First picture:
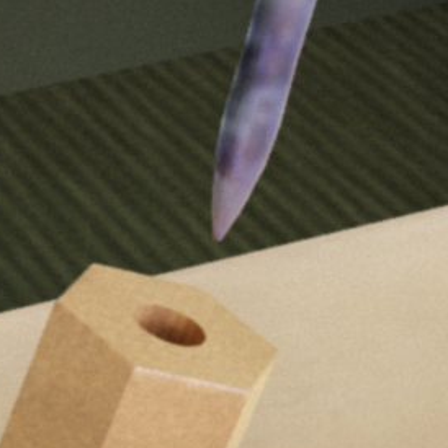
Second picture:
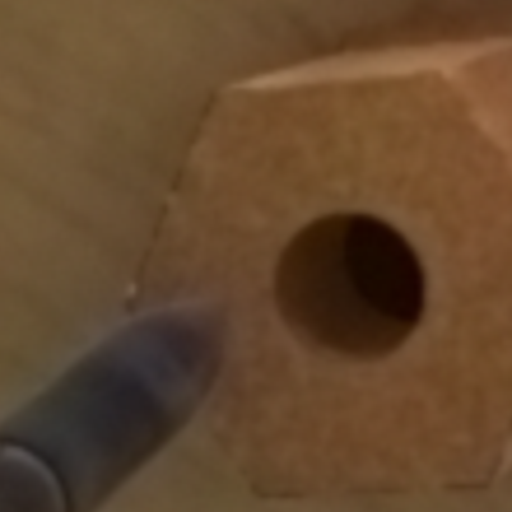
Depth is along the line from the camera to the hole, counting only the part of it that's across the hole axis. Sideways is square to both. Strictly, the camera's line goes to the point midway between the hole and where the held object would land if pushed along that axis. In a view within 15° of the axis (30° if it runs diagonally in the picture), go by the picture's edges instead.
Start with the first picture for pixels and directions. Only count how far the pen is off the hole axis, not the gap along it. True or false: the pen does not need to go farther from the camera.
True

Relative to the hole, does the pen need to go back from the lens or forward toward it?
Forward toward the lens, 6 mm.

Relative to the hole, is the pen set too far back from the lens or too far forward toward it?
Too far back from the lens, 6 mm.

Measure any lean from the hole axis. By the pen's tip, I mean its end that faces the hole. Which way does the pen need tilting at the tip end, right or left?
Left

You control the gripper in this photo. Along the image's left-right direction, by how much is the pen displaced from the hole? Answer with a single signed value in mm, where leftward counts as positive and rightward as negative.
-2 mm
